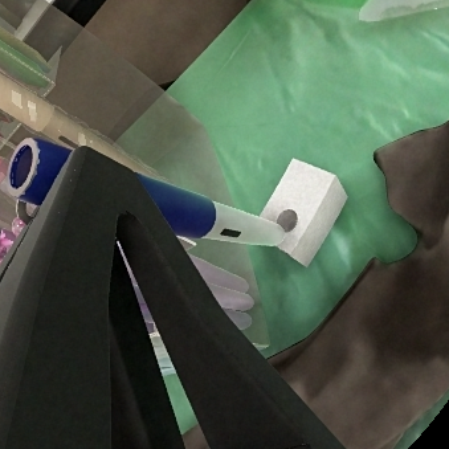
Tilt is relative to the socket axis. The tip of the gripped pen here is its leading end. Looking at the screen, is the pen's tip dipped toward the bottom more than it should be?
No
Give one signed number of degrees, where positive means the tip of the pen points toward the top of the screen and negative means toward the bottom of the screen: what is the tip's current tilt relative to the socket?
14
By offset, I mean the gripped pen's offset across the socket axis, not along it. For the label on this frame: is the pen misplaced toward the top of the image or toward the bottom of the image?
Bottom
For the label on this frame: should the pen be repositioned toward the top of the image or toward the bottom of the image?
Top
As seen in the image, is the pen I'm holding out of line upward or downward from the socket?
downward
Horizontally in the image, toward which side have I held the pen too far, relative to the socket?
The left.
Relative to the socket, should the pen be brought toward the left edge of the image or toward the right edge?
It should be brought toward the right edge.
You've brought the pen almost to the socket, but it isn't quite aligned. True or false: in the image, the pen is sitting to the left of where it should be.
True
